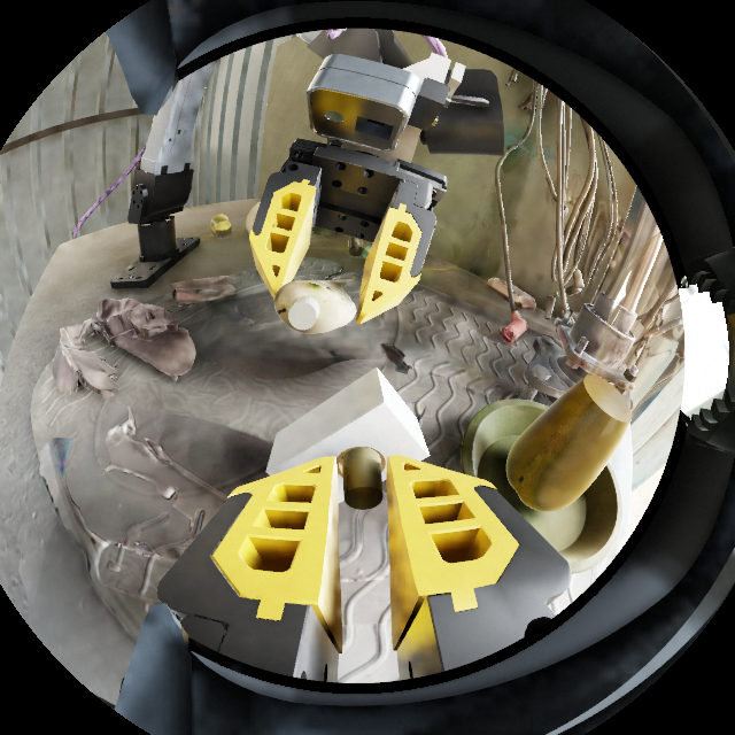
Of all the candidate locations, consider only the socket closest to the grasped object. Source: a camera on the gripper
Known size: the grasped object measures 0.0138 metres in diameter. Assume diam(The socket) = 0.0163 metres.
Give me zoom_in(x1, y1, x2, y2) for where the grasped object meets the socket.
zoom_in(280, 390, 410, 520)
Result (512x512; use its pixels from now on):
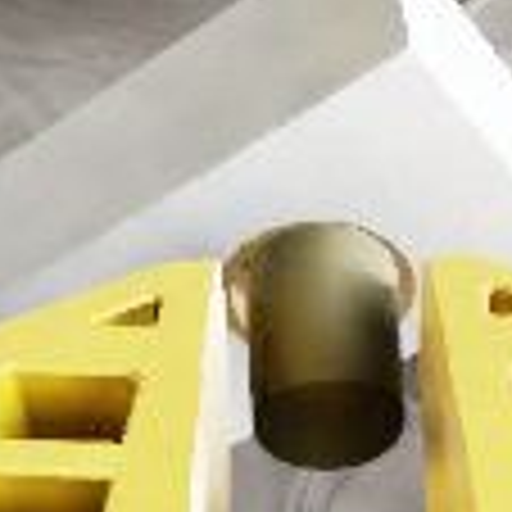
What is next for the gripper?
Shift the grasped object 6.4 mm away from the viewer. Then push it straight in.
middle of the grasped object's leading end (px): [320, 277]
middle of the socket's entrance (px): [316, 295]
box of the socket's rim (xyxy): [232, 233, 399, 350]
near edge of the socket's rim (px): [311, 232]
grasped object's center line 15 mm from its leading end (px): [327, 400]
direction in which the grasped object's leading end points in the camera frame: [-0.05, -0.43, 0.90]
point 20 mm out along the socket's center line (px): [328, 455]
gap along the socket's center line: 4.2 mm
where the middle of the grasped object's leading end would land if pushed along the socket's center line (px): [317, 247]
